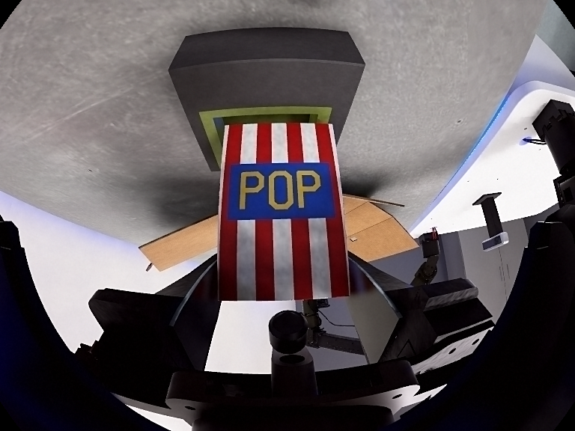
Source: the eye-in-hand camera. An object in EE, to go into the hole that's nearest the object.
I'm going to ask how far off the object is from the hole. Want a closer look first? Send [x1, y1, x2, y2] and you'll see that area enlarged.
[150, 10, 450, 310]
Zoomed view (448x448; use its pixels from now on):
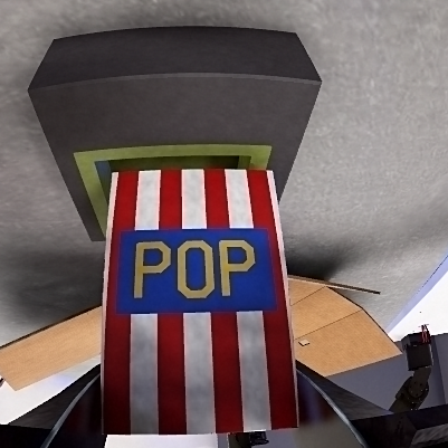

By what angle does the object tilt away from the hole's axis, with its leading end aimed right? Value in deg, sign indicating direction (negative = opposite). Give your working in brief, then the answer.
Leading end at [192, 208]
50 mm back along its center line: [195, 308]
If it were straight, that would be at [197, 308]
The difference has a component of 2.2 px left
At about 2.45 px/mm, that's 2.2 / 2.45 = 0.9 mm
Its rear end leans asin(0.9 / 50) = 1° that way, so its leading end points right
=> 1

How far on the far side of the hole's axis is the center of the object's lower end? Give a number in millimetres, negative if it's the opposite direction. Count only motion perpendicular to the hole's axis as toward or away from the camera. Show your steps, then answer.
Leading end at [192, 208], hole at [174, 196]
Gap along the axis ≈ 9.9 mm
Pushed straight in, it lands at [191, 191]
Its miss has a component of 4.0 px closer to the camera
Scale that way ≈ 1.25 px/mm
Offset = 4.0 / 1.25 = 3.2 mm
=> -3.2

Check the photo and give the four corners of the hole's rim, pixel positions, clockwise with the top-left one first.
[93, 161], [251, 155], [236, 226], [115, 230]

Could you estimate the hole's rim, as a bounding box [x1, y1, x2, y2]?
[93, 155, 251, 230]

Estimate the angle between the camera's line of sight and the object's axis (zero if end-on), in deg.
54°

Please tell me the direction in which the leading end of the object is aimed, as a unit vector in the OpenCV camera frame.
[-0.04, -0.94, 0.34]

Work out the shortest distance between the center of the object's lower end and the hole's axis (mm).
9.0 mm
